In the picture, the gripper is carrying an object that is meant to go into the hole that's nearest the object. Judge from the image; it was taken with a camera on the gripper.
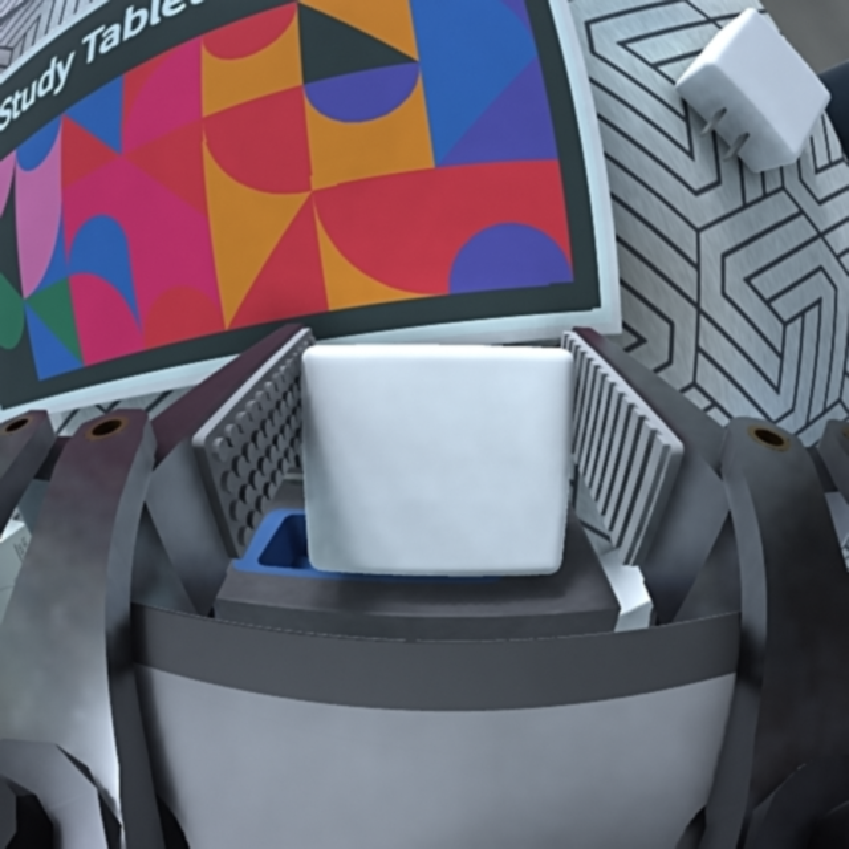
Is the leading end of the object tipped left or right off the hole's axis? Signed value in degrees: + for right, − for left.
-3
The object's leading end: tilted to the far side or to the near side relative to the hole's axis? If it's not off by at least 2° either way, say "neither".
Near side
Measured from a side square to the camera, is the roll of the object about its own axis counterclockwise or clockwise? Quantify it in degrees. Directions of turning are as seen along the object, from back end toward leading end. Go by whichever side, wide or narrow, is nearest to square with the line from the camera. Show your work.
Across its leading end, its midline runs from (322, 552) to (547, 555)
Square to the camera, that would run from (322, 552) to (547, 555)
So it's rolled about 0°
Answer: 0°
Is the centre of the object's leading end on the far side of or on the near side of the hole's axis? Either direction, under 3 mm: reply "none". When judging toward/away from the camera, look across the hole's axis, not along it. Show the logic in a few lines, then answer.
Leading end at (435, 556), hole at (369, 542)
Gap along the axis ≈ 6.1 mm
Pushed straight in, it lands at (435, 575)
Its miss has a component of 37.5 px to the near side
Scale that way ≈ 2.14 px/mm
Offset = 37.5 / 2.14 = 17.5 mm
Answer: Near side
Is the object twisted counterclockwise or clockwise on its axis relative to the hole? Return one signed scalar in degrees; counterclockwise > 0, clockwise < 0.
2
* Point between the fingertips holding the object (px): (438, 366)
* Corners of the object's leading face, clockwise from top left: (333, 534), (537, 537), (560, 577), (309, 573)
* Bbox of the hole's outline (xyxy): [253, 513, 478, 574]
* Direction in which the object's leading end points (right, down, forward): [-0.01, 0.99, 0.12]
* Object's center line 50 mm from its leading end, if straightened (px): (430, 352)
